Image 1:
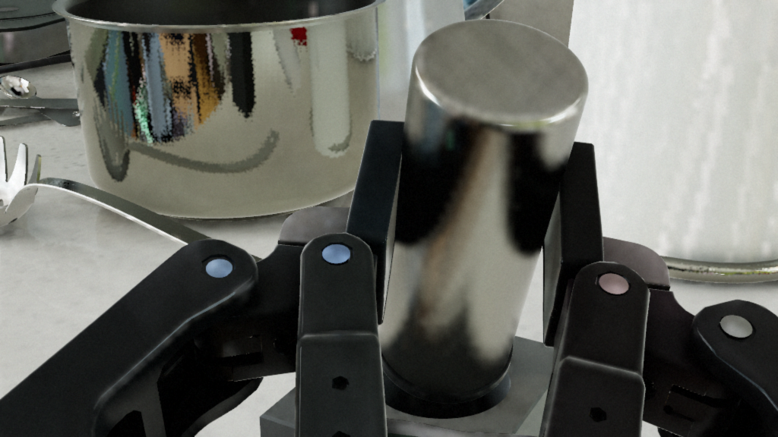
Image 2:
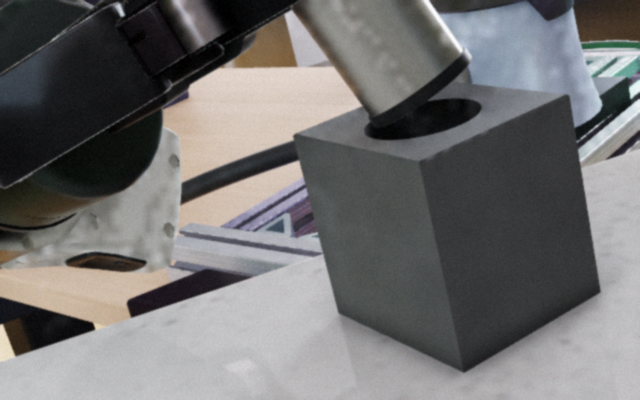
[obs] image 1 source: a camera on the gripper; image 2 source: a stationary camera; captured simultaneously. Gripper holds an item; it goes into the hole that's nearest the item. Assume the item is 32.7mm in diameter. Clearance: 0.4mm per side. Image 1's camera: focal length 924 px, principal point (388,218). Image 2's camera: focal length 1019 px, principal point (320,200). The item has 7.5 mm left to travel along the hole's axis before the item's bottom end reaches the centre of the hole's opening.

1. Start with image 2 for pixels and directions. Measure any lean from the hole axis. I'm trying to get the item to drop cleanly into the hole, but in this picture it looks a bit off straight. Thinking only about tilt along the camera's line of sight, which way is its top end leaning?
Away from the camera
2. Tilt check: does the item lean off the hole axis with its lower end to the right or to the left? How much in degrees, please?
24 degrees right
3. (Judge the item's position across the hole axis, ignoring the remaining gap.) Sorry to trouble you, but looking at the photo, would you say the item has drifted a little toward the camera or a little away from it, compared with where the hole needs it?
toward
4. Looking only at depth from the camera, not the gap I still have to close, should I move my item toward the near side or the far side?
Toward the far side.
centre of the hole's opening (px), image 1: (439,378)
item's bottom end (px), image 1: (442,345)
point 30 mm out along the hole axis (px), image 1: (441,263)
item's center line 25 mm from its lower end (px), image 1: (456,277)
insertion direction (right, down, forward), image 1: [0.00, 0.93, 0.37]
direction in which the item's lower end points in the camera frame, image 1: [-0.09, 0.70, 0.71]
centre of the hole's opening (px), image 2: (422,118)
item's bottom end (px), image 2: (423,93)
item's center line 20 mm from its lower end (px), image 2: (381,34)
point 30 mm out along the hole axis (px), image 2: (400,14)
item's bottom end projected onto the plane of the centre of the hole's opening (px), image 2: (428,118)
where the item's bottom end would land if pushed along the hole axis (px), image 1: (441,373)
